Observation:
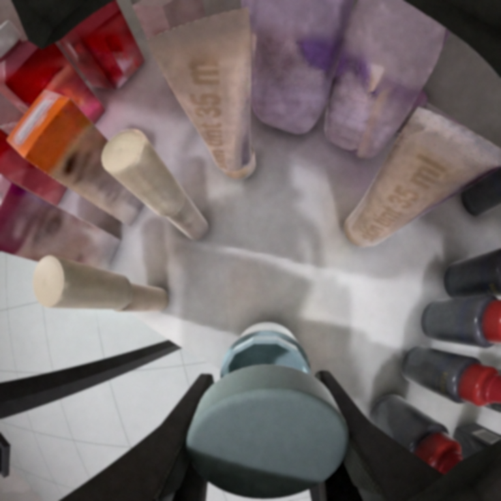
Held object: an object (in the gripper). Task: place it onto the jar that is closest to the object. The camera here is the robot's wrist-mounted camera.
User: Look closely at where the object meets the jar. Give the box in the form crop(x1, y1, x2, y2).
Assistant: crop(160, 271, 390, 501)
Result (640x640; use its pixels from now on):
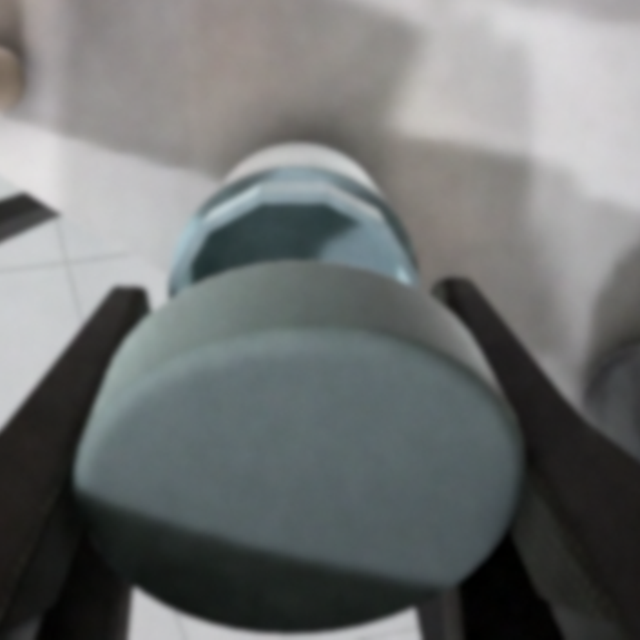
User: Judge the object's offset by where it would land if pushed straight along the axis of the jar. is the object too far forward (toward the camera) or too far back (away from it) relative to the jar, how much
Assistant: too far back, 5 mm
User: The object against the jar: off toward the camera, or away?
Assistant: away
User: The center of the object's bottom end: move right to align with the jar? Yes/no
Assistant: no
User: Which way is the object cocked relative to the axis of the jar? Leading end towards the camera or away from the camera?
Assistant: towards
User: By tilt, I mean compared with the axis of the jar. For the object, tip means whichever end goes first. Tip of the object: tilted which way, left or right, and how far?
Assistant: 3° to the left
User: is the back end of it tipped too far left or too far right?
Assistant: right
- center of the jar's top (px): (292, 313)
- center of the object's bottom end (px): (296, 421)
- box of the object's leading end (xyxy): [104, 255, 484, 545]
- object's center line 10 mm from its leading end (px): (300, 478)
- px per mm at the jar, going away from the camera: 6.6
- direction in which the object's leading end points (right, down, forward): [0.02, 0.02, 1.00]
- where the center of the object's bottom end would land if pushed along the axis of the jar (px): (298, 349)
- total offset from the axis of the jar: 6 mm
